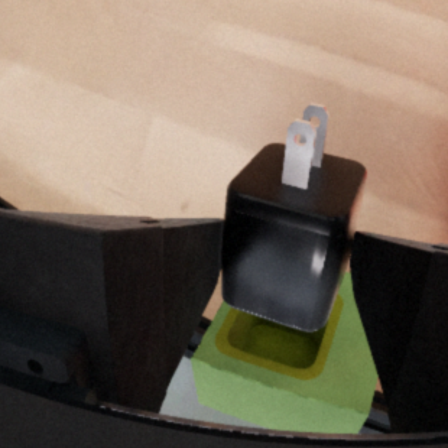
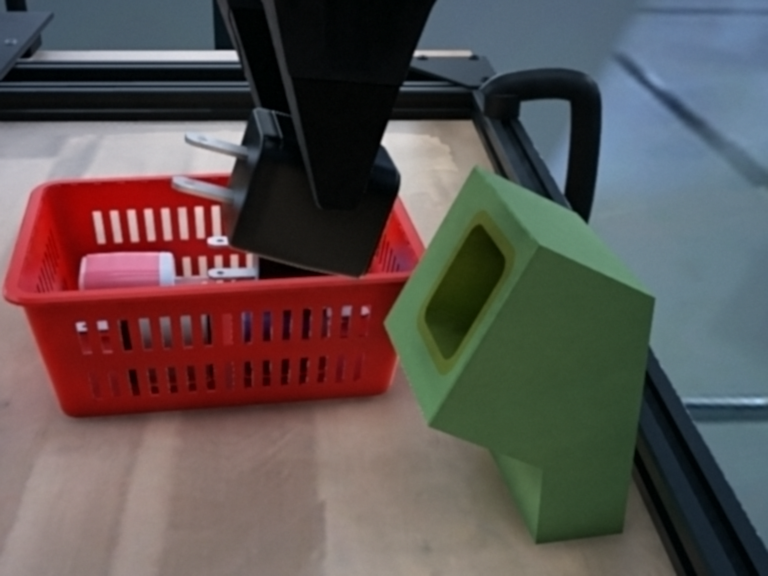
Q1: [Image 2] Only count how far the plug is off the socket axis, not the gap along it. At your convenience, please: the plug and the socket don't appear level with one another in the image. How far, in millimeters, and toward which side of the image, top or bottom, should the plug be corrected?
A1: Toward the bottom, 11 mm

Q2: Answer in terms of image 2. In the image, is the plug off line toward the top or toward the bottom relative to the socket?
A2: Toward the top

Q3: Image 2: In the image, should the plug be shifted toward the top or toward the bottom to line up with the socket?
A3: Toward the bottom

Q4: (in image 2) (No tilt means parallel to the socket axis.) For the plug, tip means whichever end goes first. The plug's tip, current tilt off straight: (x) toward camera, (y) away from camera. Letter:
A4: x

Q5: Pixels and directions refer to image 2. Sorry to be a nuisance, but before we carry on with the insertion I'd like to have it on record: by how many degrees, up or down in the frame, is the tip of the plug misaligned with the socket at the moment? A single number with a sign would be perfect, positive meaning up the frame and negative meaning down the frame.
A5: +9°

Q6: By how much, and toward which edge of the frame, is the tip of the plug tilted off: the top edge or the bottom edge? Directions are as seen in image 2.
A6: 9° toward the top edge

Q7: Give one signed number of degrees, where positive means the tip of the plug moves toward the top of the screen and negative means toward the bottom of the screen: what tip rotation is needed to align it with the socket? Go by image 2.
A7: -9
